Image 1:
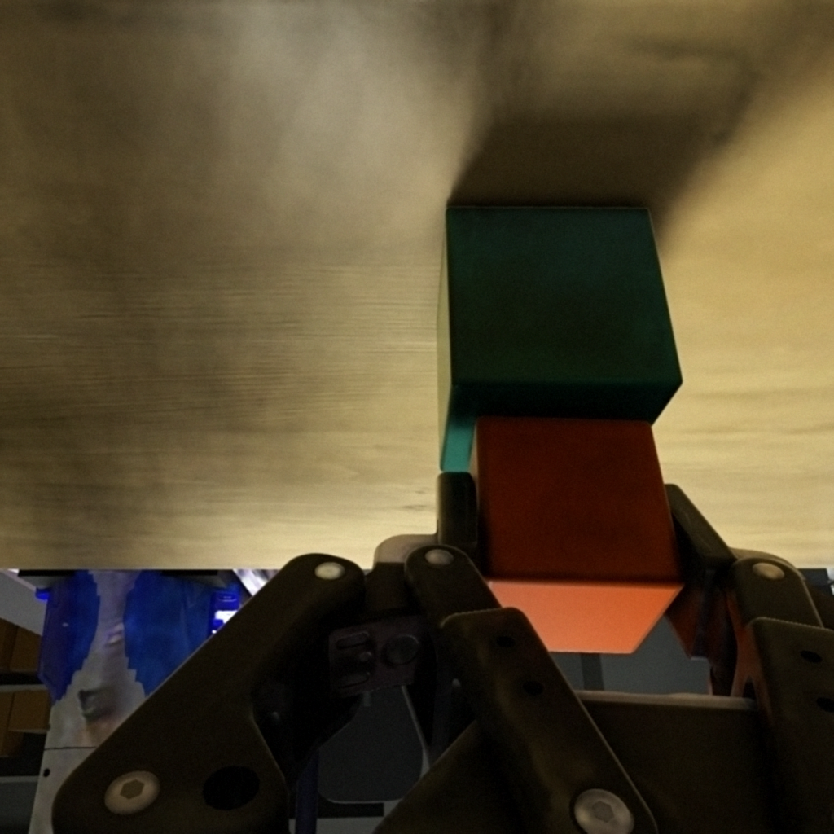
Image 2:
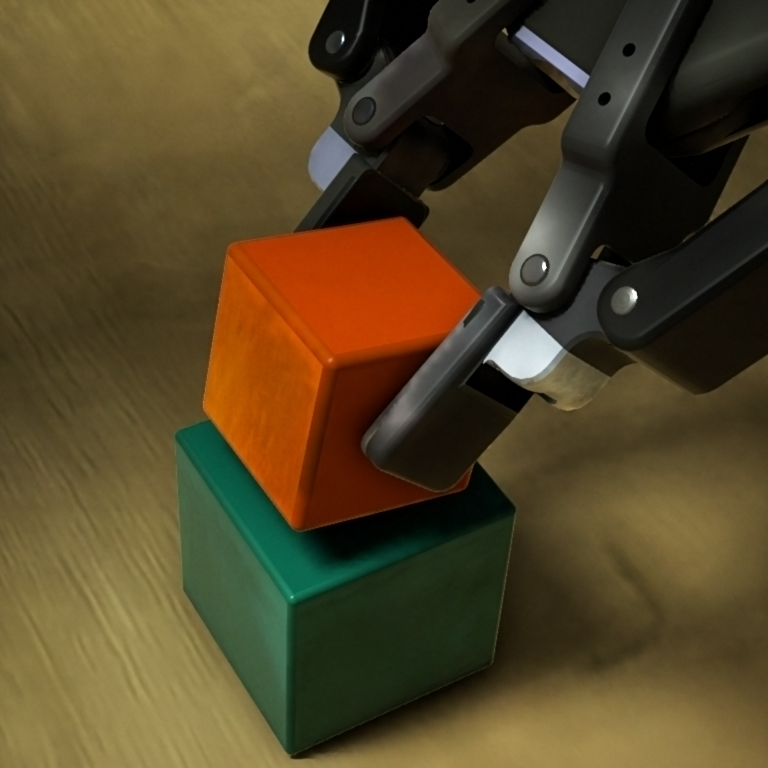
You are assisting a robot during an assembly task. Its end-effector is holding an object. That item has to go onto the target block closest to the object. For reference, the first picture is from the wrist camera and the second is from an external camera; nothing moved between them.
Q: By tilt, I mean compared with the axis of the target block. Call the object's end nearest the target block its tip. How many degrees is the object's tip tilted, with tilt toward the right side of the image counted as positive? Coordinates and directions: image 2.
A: -8°
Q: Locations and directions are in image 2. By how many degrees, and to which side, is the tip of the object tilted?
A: 8° to the left
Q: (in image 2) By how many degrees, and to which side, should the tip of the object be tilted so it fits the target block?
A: 8° to the right
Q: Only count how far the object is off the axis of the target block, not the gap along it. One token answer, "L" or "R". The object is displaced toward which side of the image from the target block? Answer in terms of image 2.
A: L
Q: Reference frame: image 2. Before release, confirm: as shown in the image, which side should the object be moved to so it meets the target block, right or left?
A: Right
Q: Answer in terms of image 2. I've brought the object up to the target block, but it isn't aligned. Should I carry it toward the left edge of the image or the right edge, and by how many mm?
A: The right edge, 2.1 mm
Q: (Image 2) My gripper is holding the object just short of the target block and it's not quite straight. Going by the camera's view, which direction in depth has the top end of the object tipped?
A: Away from the camera
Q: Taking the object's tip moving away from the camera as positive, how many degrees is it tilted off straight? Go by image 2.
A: -8°
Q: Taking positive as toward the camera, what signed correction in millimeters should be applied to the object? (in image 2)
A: -1.8 mm
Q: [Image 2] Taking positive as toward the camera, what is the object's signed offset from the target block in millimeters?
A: +1.8 mm
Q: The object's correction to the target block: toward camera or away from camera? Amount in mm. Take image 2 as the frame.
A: Away from camera, 1.8 mm.
